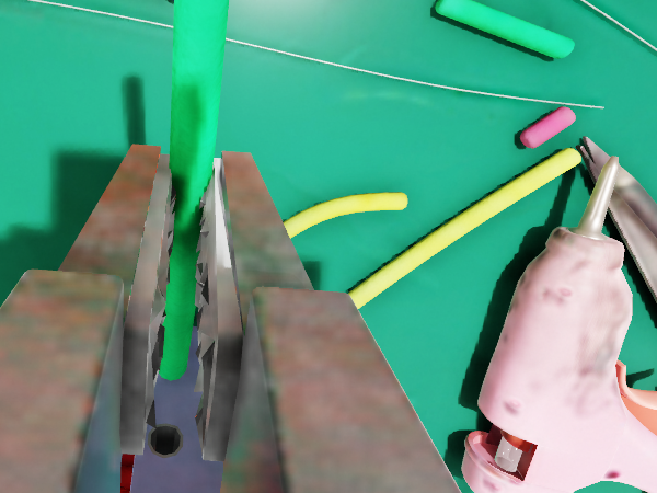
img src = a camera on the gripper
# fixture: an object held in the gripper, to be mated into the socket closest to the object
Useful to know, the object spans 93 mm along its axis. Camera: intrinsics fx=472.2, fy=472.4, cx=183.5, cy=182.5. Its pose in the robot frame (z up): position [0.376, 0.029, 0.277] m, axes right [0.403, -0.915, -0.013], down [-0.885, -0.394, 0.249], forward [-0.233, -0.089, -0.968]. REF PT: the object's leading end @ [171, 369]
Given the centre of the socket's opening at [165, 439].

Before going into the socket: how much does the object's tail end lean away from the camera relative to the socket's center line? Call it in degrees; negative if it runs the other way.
-0.2
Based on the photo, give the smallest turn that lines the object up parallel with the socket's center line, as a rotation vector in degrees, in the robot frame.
[0, 0, -1]
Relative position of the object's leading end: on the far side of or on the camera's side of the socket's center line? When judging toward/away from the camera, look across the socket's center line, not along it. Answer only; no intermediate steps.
Camera's side
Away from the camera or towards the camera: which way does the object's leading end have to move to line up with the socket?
Away
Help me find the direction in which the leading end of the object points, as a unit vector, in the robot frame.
[-0.87, -0.32, -0.38]
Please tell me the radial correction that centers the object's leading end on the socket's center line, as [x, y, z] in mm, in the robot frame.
[0.8, 0.1, -2.0]
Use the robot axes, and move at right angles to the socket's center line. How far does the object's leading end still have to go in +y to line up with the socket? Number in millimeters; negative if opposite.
0.1
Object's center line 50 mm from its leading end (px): [185, 171]
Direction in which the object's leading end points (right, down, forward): [-0.06, 0.80, 0.59]
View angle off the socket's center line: 25.1°
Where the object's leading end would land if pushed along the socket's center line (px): [164, 448]
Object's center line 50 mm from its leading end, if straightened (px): [189, 171]
